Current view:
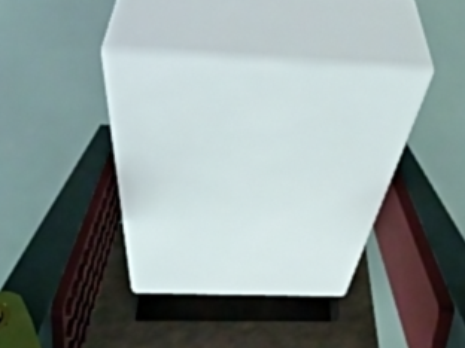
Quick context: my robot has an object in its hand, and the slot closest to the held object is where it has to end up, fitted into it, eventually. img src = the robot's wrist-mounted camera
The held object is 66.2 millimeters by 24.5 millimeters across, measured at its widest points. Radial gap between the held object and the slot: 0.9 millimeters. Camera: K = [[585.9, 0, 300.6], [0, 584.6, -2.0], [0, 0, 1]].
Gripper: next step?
It's lined up and straight, so slide it straight in.
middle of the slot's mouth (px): [239, 279]
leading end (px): [242, 257]
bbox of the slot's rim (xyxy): [130, 240, 340, 321]
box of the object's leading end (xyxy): [131, 219, 345, 298]
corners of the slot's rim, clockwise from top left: [143, 240], [333, 244], [340, 321], [130, 320]
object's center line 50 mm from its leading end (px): [253, 169]
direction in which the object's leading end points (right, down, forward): [-0.13, 0.76, 0.64]
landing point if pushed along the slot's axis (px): [238, 278]
